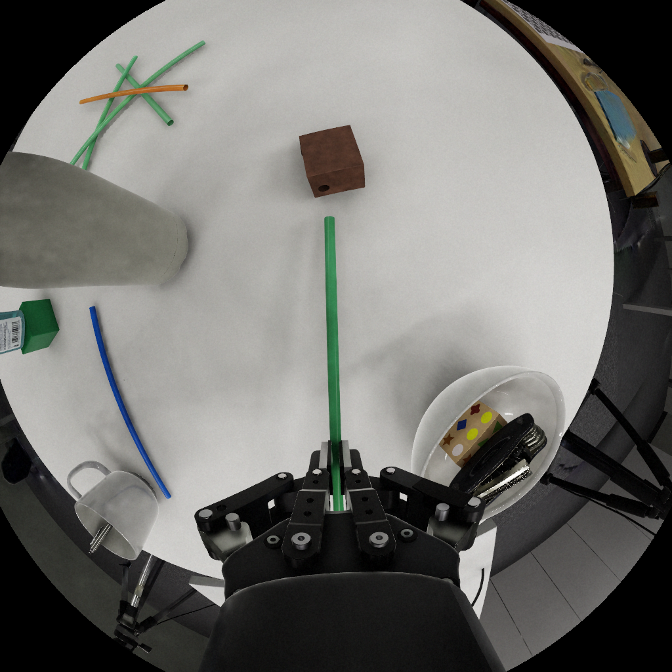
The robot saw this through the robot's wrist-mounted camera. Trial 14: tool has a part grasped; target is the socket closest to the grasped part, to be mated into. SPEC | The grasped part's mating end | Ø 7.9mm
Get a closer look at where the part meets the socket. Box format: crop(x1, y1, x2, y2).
crop(290, 150, 400, 260)
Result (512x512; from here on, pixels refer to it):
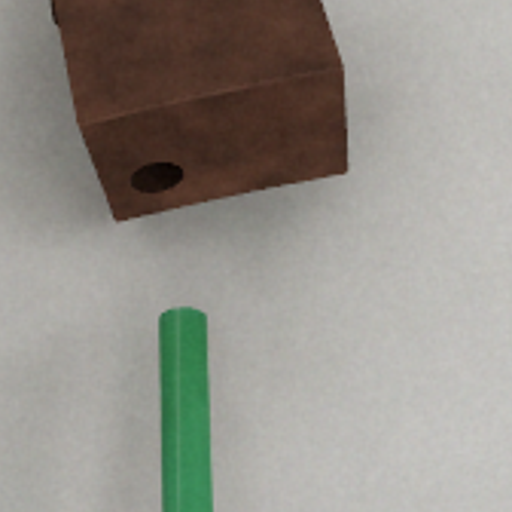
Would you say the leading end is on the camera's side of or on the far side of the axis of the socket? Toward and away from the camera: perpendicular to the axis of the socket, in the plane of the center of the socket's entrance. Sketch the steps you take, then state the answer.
Leading end at [182, 319], socket at [156, 177]
Gap along the axis ≈ 24.1 mm
Pushed straight in, it lands at [157, 200]
Its miss has a component of 22.0 px away from the camera
Scale that way ≈ 3.38 px/mm
Offset = 22.0 / 3.38 = 6.5 mm
Answer: Far side
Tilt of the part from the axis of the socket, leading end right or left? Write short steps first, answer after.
Leading end at [182, 319]
30 mm back along its center line: [187, 491]
If it were straight, that would be at [218, 487]
The difference has a component of 30.6 px left
At about 6.62 px/mm, that's 30.6 / 6.62 = 4.6 mm
Its tail end leans asin(4.6 / 30) = 9° that way, so its leading end points right
Answer: Right
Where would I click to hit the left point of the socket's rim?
[130, 183]
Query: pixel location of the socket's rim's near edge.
[153, 162]
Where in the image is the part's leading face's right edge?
[207, 317]
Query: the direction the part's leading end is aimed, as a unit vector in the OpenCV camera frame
[-0.03, -1.00, 0.05]
